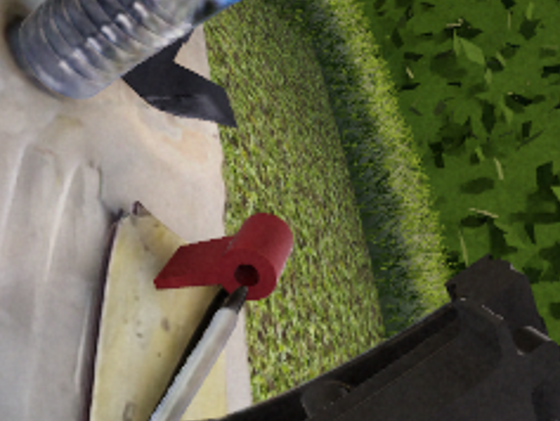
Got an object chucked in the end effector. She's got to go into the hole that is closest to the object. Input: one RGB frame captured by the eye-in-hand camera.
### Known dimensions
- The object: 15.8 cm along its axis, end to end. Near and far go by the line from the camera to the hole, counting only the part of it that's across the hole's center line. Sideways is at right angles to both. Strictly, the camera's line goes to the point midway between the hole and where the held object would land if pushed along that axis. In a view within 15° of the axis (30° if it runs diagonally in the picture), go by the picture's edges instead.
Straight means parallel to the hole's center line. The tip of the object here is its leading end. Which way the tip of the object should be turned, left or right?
It should be turned to the left.
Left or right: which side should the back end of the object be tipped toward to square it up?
Right
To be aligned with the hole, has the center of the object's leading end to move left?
Yes
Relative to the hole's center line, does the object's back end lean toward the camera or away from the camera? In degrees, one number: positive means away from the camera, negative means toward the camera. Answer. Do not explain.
2
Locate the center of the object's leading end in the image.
[244, 288]
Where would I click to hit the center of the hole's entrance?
[246, 275]
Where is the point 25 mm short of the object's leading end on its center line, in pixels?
[224, 320]
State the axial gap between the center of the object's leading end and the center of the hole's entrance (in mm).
9 mm
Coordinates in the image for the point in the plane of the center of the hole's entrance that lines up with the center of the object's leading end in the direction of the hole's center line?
[249, 277]
